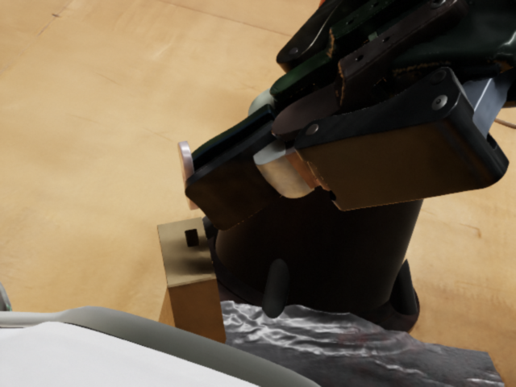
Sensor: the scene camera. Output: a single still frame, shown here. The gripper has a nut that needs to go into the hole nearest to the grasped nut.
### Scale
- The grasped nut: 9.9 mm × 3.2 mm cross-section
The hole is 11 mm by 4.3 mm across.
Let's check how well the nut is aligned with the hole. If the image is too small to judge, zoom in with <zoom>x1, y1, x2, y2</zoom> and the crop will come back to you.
<zoom>130, 120, 310, 300</zoom>
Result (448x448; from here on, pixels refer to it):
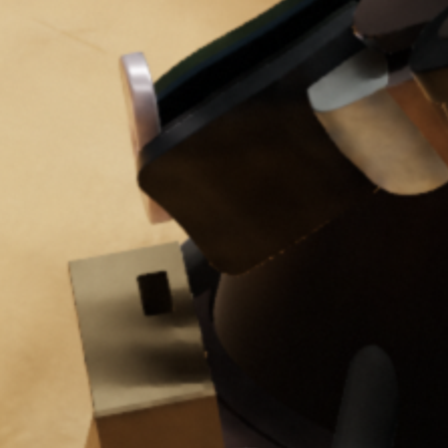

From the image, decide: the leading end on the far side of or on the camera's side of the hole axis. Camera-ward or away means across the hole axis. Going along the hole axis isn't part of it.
Camera's side

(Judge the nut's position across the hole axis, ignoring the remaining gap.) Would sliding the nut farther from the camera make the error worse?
No

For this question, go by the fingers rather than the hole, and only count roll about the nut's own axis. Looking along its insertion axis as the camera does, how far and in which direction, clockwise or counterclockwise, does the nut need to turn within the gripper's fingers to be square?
It needs to turn 10° clockwise in the fingers.

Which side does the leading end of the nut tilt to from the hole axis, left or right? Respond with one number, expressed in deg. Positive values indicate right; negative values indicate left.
0
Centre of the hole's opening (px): (155, 293)
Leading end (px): (158, 216)
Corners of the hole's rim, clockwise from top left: (135, 275), (166, 269), (175, 311), (144, 317)
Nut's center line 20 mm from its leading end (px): (137, 86)
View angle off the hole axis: 58°
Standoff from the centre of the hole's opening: 16 mm
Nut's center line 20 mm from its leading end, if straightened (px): (136, 86)
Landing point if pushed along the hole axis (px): (176, 317)
